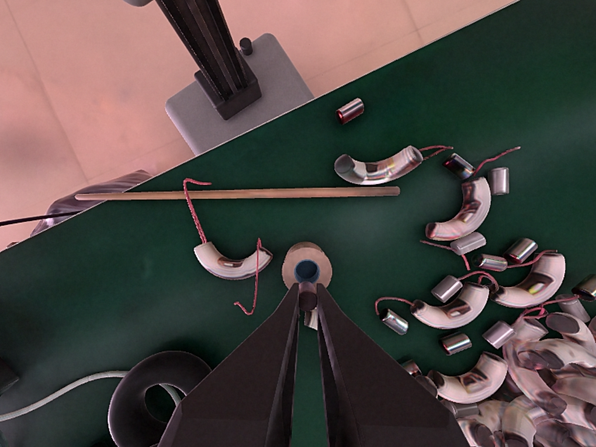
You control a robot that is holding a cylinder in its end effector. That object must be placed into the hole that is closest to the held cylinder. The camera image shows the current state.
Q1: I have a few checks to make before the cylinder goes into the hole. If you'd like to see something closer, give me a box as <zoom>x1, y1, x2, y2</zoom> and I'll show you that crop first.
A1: <zoom>240, 250, 340, 350</zoom>
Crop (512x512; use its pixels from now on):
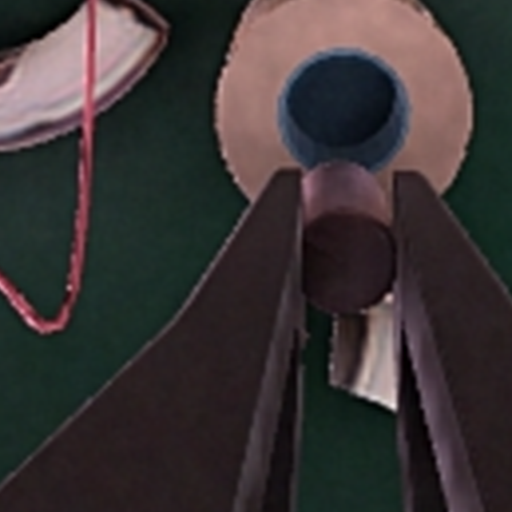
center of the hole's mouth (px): x=343, y=114
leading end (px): x=339, y=204
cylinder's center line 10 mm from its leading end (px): x=342, y=233
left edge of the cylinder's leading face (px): x=294, y=209
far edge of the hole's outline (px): x=351, y=174
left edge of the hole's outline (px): x=283, y=121
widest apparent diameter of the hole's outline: 121 px
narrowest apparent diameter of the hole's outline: 119 px
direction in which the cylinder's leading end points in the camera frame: [0.01, 0.01, 1.00]
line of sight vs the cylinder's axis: 17.9 deg
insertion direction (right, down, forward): [0.00, -0.02, 1.00]

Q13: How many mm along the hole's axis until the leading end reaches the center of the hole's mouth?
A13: Can't tell exactly from nearly end-on: roughly 0 to 13 mm. A look from the side would help.
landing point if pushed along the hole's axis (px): x=338, y=191
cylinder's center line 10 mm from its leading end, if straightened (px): x=342, y=235

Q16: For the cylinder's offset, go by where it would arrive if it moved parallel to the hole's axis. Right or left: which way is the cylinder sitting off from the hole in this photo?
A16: left

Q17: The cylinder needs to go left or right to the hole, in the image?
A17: Right

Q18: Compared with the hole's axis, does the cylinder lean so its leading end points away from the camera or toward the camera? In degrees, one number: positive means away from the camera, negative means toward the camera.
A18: 1.5

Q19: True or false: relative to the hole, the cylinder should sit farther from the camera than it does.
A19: False

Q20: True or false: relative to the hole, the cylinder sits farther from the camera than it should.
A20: True
